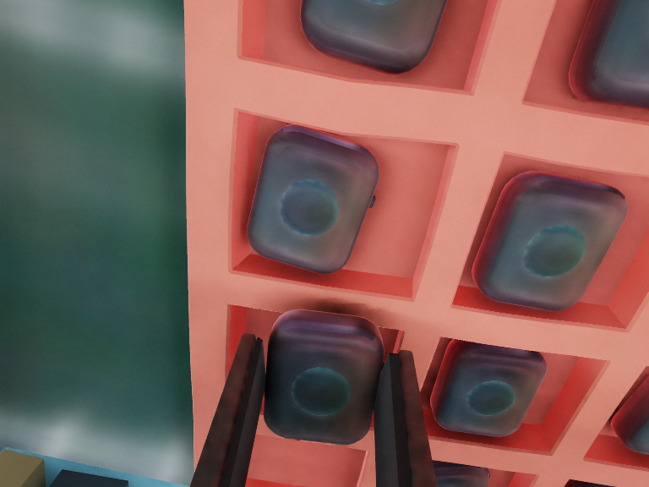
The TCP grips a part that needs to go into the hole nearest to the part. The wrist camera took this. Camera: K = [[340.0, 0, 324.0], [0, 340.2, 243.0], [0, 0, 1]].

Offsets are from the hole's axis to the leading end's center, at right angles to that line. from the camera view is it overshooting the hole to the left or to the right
to the right
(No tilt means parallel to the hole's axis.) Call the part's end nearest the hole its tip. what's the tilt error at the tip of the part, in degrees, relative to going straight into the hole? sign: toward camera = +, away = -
-6°
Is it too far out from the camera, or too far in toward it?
Too far in toward the camera, 13 mm.
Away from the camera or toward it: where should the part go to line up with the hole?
Away from it
